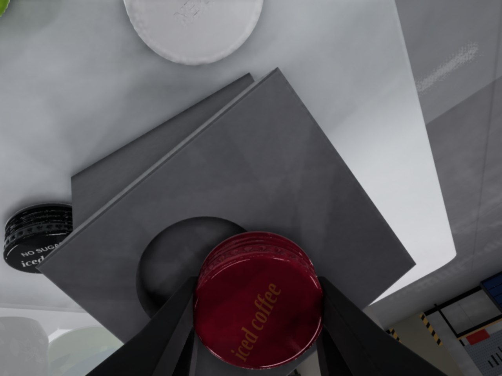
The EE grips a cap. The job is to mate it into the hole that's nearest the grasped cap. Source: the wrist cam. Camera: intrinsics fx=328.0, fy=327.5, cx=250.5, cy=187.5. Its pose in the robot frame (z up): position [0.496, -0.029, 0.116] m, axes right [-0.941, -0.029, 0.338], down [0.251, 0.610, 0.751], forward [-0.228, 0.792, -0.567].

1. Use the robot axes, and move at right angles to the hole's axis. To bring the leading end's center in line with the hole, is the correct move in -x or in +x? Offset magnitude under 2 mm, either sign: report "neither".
+x
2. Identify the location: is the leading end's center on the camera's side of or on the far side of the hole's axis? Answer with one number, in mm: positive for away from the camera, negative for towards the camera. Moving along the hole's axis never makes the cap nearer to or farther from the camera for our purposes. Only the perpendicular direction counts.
5.0
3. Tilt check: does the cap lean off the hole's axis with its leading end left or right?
right
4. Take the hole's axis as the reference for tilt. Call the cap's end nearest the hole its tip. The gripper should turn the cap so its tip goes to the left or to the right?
So the tip goes to the left.
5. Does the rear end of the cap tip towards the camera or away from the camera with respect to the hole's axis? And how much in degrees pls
away, 1°
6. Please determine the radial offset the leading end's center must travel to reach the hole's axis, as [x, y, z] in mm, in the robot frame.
[16.6, -2.3, -3.9]
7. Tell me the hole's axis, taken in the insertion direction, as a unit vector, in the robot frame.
[-0.08, 0.66, -0.75]
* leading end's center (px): (257, 283)
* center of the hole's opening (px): (203, 278)
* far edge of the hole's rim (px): (220, 333)
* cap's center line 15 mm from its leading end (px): (258, 311)
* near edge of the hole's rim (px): (185, 219)
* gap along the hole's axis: 5.2 mm
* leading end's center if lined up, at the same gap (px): (204, 286)
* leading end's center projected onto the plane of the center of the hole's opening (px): (253, 276)
